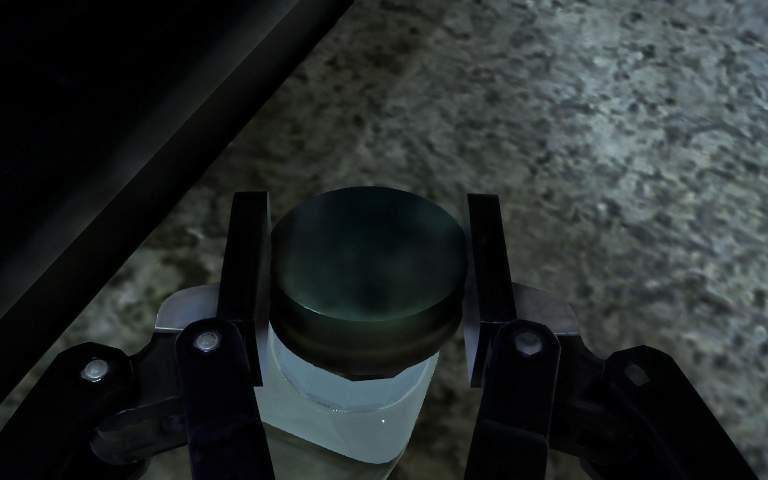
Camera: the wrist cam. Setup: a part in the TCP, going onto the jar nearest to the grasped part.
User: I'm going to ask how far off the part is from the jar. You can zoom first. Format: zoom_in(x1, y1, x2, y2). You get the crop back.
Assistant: zoom_in(140, 110, 500, 470)
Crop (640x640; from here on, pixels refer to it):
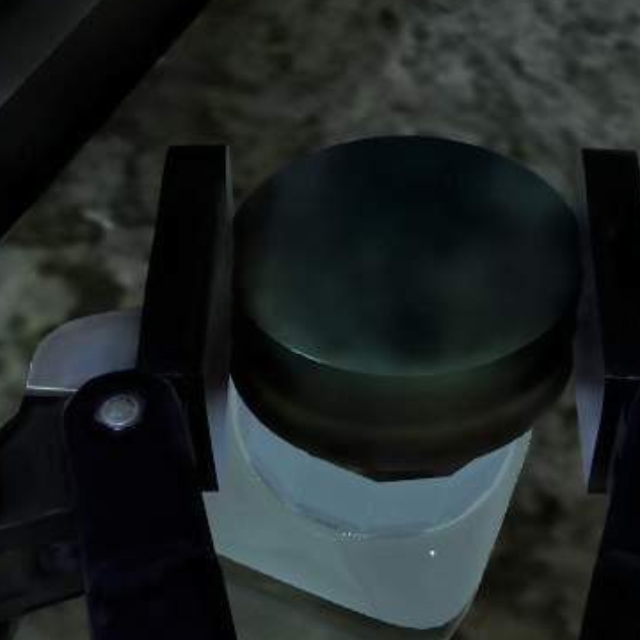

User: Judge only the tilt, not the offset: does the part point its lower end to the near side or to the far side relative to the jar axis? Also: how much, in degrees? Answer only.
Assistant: near side, 9°

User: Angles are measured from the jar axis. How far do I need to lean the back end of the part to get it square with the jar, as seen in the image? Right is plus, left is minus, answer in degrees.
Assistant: 12°

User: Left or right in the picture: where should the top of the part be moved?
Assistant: Right

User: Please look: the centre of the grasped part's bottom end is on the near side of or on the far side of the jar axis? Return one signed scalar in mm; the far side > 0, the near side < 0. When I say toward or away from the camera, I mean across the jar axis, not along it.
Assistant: -3.0

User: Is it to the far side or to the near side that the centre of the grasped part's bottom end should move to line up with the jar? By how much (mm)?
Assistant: far side, 3.0 mm
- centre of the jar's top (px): (389, 362)
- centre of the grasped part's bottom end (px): (401, 335)
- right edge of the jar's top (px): (527, 406)
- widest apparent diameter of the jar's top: 290 px
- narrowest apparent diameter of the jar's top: 239 px
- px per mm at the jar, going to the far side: 6.2
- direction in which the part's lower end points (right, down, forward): [-0.02, 0.76, 0.64]
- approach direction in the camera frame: [-0.20, 0.61, 0.77]
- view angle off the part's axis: 46°
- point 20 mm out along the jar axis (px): (417, 274)
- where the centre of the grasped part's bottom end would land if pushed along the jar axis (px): (387, 380)
